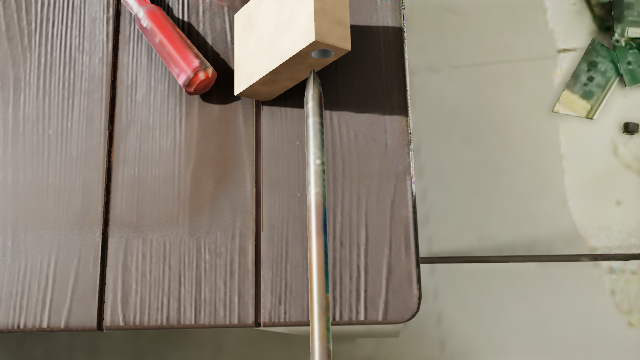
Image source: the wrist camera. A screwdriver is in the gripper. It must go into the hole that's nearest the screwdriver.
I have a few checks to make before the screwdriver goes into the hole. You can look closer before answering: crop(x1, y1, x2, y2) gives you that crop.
crop(250, 0, 400, 150)
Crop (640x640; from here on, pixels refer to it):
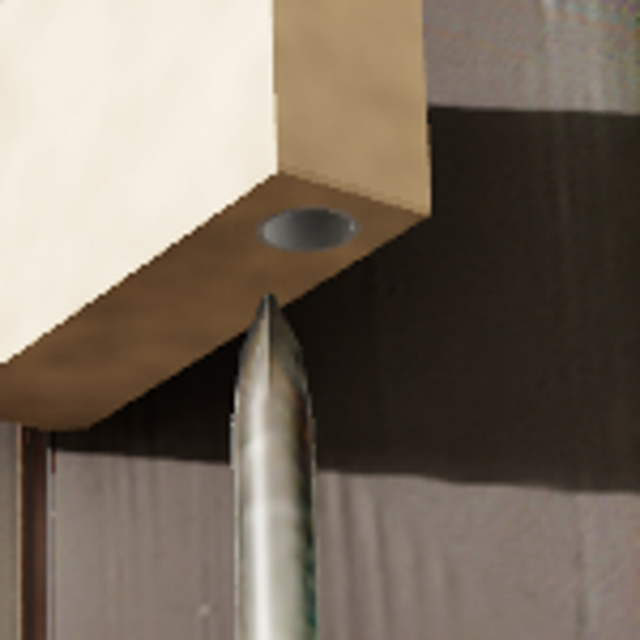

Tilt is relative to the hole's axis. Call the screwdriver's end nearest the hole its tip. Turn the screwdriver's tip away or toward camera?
toward

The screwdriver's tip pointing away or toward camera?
away

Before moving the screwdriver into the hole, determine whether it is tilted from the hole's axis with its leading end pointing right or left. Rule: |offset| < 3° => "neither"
neither

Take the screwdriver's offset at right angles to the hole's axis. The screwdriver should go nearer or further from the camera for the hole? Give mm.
Further, 1.7 mm.

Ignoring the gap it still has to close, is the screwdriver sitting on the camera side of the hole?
Yes
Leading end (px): [268, 295]
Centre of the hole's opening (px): [308, 230]
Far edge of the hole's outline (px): [308, 249]
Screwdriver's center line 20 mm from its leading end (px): [276, 549]
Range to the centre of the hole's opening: 19.2 cm
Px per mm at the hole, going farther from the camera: 5.9
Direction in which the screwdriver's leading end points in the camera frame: [-0.03, -0.95, 0.30]
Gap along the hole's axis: 5.9 mm
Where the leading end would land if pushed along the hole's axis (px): [266, 221]
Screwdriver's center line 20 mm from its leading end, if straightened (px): [277, 556]
